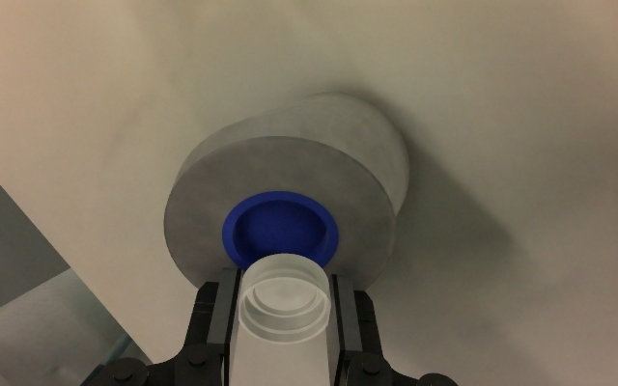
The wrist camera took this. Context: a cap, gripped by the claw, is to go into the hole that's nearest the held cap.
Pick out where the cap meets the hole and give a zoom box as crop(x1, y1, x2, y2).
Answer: crop(160, 126, 420, 386)
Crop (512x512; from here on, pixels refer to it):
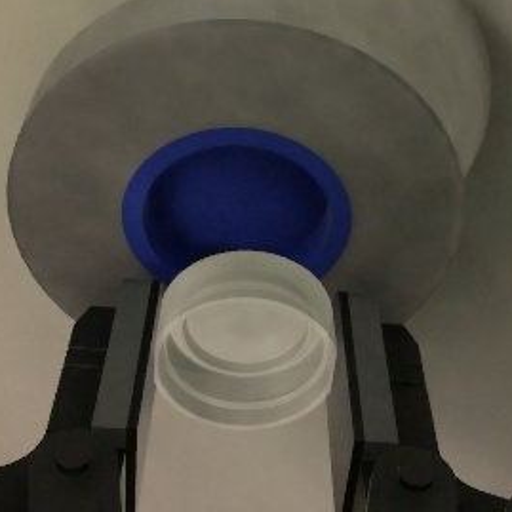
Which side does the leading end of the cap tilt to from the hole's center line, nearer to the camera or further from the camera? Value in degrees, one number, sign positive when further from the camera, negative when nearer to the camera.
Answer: 1
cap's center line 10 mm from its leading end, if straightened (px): (244, 355)
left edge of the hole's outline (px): (142, 217)
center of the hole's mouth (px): (236, 221)
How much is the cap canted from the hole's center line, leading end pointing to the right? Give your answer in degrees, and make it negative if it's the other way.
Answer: -1
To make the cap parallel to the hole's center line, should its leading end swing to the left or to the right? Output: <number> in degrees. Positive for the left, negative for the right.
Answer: -1
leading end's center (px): (246, 314)
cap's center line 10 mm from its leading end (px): (245, 354)
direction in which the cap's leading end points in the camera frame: [-0.02, -0.55, 0.83]
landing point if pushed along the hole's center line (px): (246, 307)
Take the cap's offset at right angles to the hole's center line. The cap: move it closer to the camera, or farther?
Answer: Closer
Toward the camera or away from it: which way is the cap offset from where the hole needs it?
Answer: Away
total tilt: 2°
